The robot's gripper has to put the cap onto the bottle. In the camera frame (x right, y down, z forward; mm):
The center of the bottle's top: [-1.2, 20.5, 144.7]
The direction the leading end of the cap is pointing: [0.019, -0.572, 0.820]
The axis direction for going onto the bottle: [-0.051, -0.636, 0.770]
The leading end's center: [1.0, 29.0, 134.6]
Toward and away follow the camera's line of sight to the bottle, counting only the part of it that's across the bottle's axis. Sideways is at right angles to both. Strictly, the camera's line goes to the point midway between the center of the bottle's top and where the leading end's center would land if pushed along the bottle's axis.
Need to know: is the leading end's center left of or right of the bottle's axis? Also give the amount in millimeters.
1.5 mm right

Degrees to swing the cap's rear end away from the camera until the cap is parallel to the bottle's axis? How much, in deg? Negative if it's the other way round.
5

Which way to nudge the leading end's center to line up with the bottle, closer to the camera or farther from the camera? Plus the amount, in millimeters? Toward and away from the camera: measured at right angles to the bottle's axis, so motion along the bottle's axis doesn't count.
0.1 mm closer

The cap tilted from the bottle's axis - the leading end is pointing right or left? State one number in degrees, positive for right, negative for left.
4
